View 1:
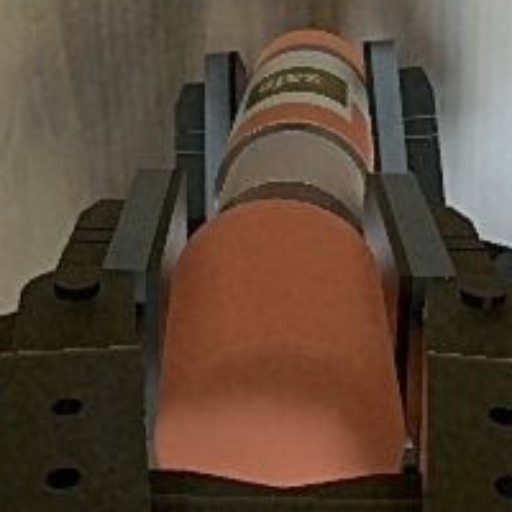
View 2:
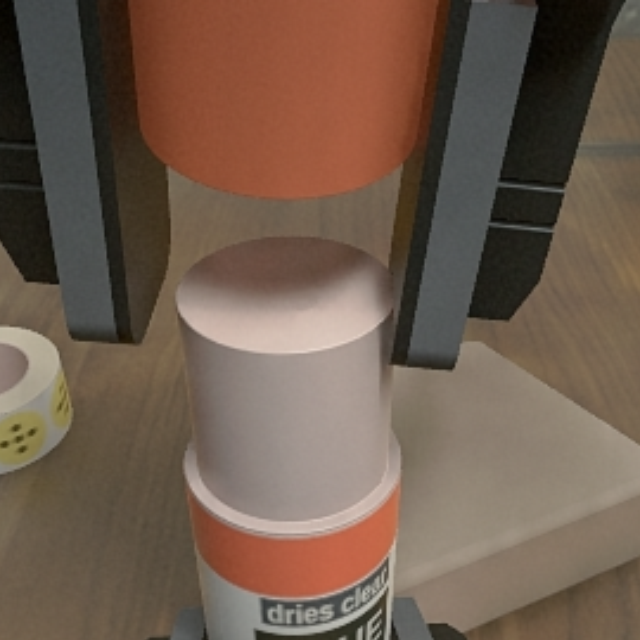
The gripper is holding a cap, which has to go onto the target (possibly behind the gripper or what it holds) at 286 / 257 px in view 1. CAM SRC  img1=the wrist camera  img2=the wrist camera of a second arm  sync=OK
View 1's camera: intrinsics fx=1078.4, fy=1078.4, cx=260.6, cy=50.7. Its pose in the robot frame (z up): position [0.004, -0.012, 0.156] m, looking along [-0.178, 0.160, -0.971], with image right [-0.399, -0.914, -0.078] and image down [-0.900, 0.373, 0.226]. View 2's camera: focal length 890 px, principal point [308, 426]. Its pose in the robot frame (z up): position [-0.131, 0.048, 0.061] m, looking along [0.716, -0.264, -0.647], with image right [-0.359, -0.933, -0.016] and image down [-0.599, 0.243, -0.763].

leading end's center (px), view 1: [276, 290]
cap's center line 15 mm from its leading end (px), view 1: [277, 364]
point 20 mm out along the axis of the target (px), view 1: [277, 322]
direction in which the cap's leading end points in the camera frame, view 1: [0.00, -0.37, 0.93]
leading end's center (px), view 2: [279, 118]
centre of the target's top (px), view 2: [286, 288]
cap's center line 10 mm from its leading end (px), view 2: [282, 16]
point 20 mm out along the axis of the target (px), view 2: [279, 102]
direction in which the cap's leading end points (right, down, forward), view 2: [-0.05, 0.65, 0.75]
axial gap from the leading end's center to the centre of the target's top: 17.2 mm
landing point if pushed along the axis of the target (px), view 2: [285, 273]
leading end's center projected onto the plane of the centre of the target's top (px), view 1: [283, 237]
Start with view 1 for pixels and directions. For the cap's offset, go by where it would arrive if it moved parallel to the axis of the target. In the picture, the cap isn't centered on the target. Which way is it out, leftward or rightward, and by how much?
Leftward, 0.7 mm
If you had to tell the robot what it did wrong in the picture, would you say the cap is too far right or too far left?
I'd say it's too far left.
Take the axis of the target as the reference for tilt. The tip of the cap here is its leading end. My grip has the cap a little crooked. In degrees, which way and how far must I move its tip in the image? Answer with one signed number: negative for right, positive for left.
-5°
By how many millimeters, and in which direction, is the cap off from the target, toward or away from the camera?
3.0 mm toward the camera
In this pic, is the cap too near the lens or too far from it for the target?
Too near
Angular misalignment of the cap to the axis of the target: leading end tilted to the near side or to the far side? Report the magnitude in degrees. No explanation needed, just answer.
8° to the near side
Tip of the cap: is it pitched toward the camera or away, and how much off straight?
Toward, 8°
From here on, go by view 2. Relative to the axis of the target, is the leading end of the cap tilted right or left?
left
